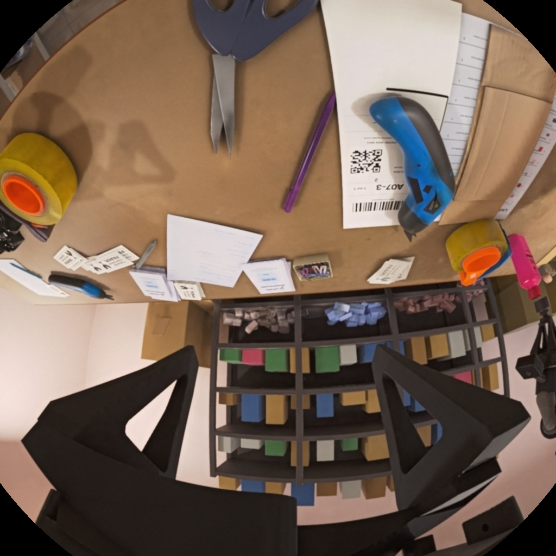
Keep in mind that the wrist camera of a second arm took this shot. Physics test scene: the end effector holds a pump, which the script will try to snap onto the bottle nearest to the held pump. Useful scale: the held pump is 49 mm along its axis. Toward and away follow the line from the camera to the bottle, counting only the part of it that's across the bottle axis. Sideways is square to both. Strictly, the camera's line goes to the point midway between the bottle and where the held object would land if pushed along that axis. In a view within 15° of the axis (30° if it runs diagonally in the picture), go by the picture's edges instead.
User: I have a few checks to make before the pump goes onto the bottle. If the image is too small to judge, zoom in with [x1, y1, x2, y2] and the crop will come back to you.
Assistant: [456, 260, 556, 360]
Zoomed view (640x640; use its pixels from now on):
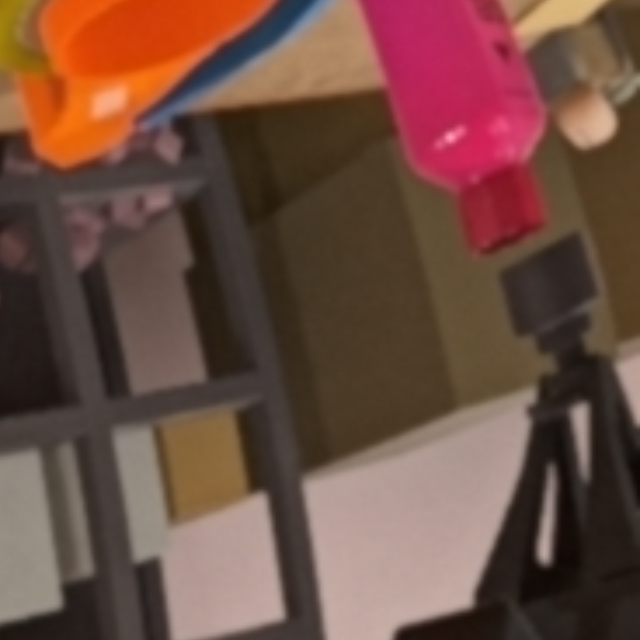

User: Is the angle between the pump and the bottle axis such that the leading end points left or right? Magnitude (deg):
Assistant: left, 3°
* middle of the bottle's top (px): (509,239)
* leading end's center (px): (539,252)
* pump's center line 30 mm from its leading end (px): (566,343)
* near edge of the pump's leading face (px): (539,249)
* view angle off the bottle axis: 82°
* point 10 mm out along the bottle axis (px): (518,271)
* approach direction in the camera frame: [0.00, -0.91, 0.42]
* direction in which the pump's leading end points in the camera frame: [-0.09, -0.90, 0.42]
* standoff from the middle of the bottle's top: 5.6 mm
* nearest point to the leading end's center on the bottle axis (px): (514,257)
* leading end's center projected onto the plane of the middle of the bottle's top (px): (534,235)
